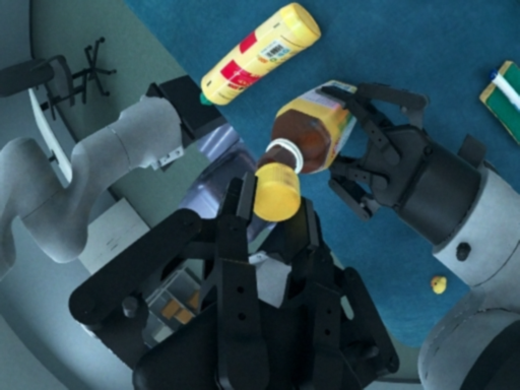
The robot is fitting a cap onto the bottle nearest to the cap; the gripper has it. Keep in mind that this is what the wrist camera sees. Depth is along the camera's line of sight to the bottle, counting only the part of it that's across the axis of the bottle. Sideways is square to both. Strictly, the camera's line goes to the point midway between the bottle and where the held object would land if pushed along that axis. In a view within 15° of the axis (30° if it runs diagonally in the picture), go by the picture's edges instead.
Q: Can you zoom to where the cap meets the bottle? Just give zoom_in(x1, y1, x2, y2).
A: zoom_in(220, 130, 330, 240)
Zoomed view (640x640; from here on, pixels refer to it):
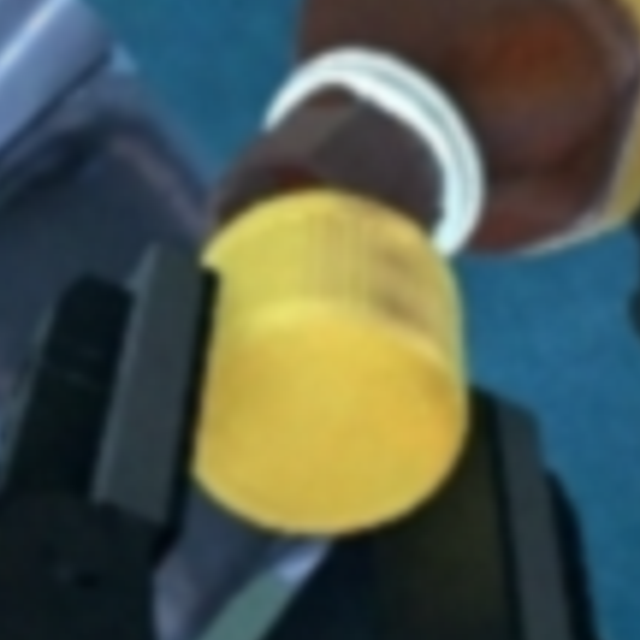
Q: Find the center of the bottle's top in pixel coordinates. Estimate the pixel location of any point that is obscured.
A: x=294, y=242
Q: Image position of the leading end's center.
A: x=318, y=311
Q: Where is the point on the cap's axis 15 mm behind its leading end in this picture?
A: x=315, y=401
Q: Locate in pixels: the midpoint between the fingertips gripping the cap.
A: x=301, y=430
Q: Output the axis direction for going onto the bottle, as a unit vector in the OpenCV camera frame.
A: [0.51, -0.56, 0.65]
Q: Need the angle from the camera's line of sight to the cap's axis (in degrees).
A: 36°
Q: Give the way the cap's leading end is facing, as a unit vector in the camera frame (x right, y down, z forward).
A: [0.07, -0.63, 0.78]
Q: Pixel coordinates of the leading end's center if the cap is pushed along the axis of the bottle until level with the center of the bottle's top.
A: x=369, y=254
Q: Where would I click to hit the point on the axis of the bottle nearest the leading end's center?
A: x=241, y=297
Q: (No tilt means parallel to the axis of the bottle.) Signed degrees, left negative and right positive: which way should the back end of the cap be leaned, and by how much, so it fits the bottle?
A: -21°
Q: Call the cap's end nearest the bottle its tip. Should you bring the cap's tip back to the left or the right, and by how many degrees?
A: The right, 21°
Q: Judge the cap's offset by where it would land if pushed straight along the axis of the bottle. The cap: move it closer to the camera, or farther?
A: Farther
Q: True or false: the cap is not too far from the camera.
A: True
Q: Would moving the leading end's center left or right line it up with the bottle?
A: left
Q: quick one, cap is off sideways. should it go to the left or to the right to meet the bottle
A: to the left
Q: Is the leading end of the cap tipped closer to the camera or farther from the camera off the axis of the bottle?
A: farther
